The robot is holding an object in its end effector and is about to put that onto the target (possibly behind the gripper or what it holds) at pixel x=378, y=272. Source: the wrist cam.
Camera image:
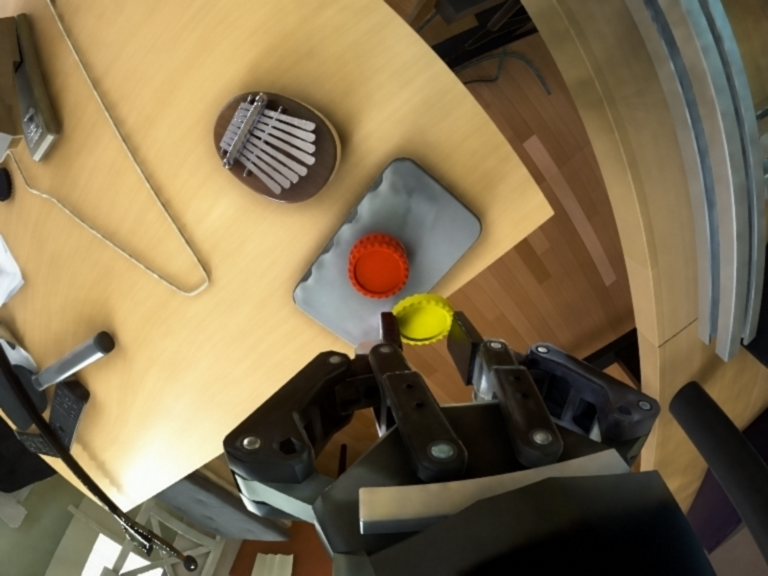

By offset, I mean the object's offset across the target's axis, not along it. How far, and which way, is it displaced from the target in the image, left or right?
20 mm right
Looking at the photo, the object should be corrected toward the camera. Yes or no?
Yes
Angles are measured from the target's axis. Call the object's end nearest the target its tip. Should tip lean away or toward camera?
away
